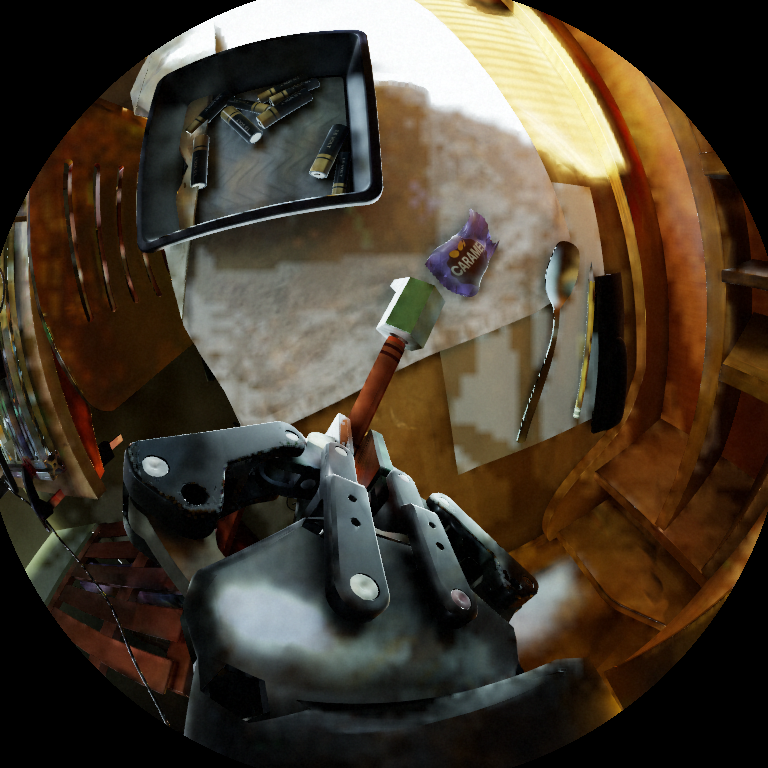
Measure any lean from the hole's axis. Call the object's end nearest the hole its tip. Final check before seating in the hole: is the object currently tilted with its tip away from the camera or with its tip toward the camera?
It is tilted with its tip 4° away from the camera.
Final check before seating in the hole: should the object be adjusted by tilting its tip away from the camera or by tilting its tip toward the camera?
It should be adjusted by tilting its tip 4° toward the camera.
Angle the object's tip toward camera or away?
toward
